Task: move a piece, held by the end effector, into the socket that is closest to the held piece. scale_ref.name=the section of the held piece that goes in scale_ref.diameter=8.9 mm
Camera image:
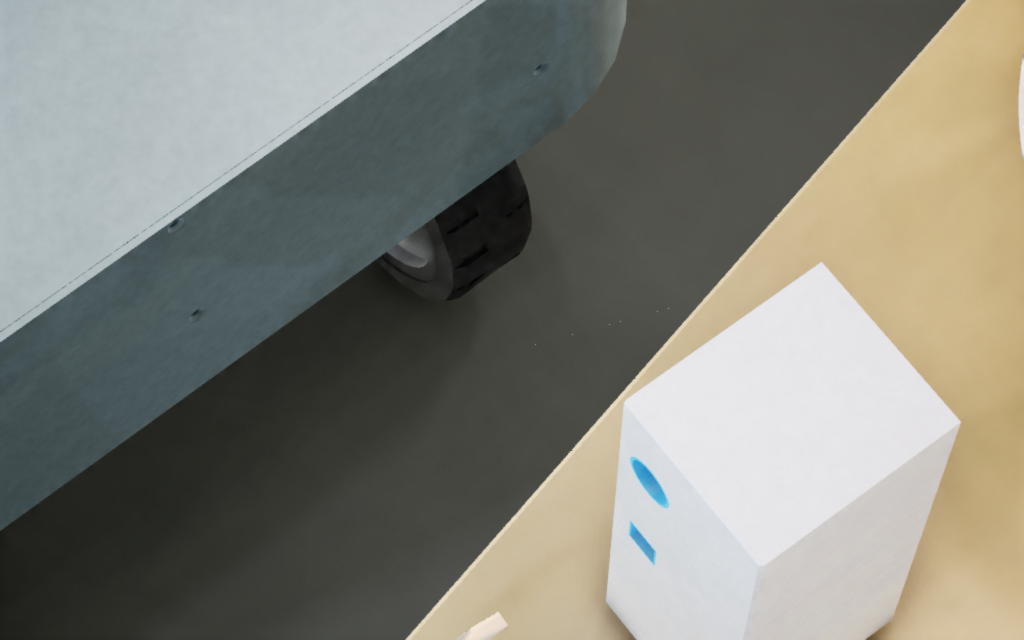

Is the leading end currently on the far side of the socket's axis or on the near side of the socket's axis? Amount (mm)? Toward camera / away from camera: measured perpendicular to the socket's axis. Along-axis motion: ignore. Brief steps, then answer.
Leading end at [503, 619], socket at [649, 482]
Gap along the axis ≈ 34.1 mm
Pushed straight in, it lands at [656, 509]
Its miss has a component of 10.0 px to the far side
Scale that way ≈ 1.4 px/mm
Offset = 10.0 / 1.4 = 7.1 mm
So: far side, 7.1 mm
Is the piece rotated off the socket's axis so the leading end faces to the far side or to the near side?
far side
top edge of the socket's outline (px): [633, 459]
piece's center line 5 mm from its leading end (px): [480, 634]
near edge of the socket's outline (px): [655, 478]
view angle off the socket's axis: 76°
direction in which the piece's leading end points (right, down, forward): [0.80, -0.48, 0.35]
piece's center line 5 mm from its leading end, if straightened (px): [480, 635]
